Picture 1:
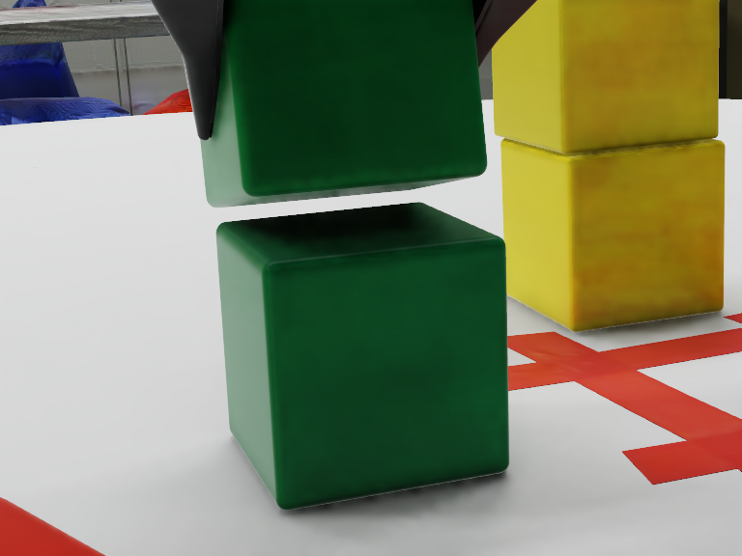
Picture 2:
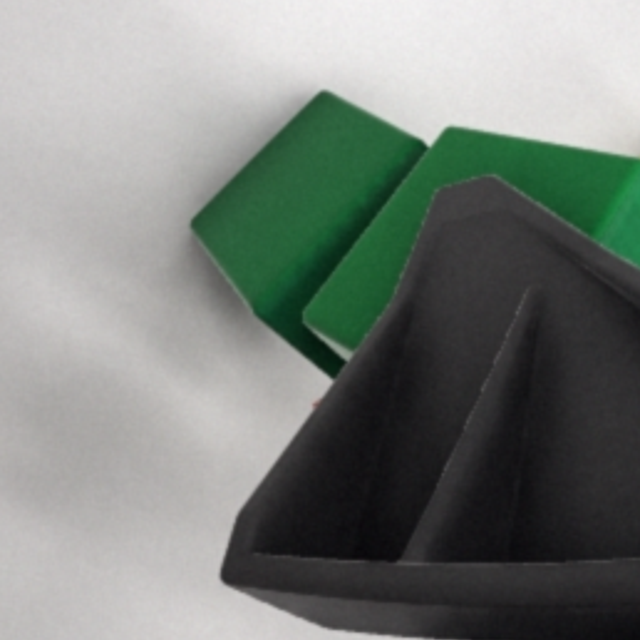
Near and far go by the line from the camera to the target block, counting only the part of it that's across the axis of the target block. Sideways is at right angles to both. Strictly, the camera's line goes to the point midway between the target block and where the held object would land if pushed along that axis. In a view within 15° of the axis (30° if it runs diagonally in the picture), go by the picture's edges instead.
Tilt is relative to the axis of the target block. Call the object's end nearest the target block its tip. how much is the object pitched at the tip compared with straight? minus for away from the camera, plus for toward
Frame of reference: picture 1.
+12°

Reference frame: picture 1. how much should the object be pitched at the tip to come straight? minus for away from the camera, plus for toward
-12°

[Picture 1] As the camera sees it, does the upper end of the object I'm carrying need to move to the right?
Yes

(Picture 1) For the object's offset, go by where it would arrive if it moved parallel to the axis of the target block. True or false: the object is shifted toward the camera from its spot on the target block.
False

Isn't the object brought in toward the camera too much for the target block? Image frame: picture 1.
No

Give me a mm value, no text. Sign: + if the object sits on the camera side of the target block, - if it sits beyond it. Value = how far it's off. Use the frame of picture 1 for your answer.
-5.1

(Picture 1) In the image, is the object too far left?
Yes

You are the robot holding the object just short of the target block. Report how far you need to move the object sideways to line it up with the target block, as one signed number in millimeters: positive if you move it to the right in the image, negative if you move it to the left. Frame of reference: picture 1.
+2.1 mm
